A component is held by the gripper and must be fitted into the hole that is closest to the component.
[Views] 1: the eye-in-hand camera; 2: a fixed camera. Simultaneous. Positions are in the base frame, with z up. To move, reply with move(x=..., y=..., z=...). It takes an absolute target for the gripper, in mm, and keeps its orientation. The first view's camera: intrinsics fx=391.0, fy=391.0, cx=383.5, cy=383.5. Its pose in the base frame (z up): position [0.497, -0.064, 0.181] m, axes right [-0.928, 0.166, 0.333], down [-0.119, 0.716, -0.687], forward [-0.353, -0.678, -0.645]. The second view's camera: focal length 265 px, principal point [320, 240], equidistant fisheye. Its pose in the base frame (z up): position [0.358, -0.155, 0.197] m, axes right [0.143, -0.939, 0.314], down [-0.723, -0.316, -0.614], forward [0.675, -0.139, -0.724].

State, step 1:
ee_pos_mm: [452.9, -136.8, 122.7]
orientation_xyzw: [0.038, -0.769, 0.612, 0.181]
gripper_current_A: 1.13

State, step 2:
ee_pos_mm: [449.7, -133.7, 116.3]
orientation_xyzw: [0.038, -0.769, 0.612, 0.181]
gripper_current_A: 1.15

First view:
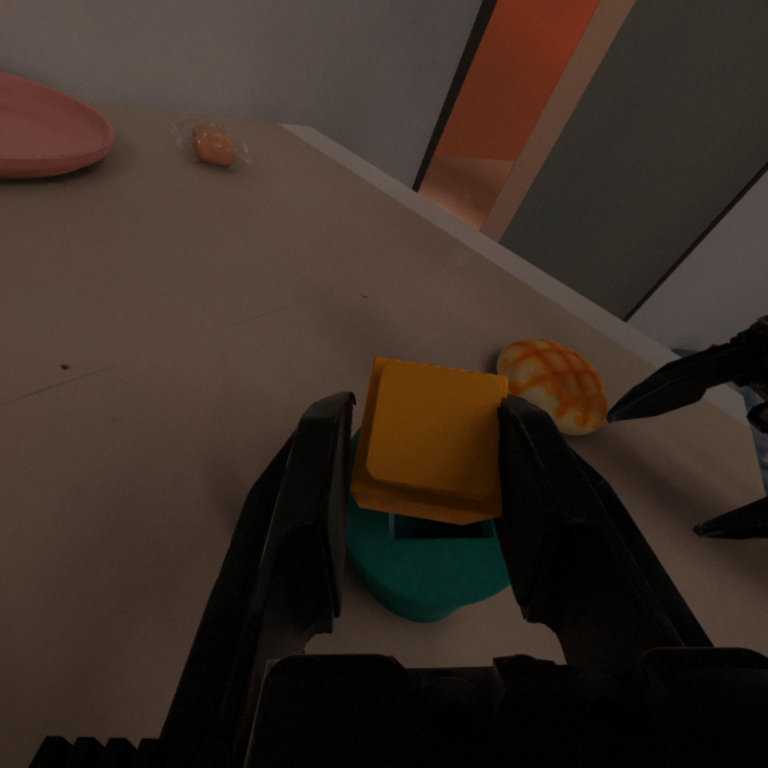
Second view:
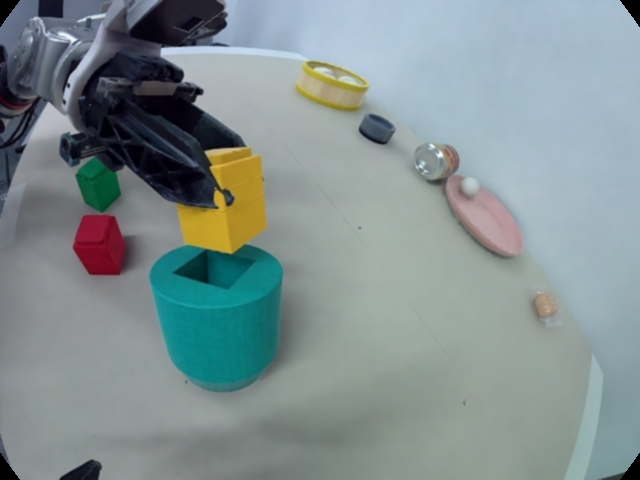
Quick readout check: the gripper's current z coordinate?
116.3 mm
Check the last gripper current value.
1.15 A
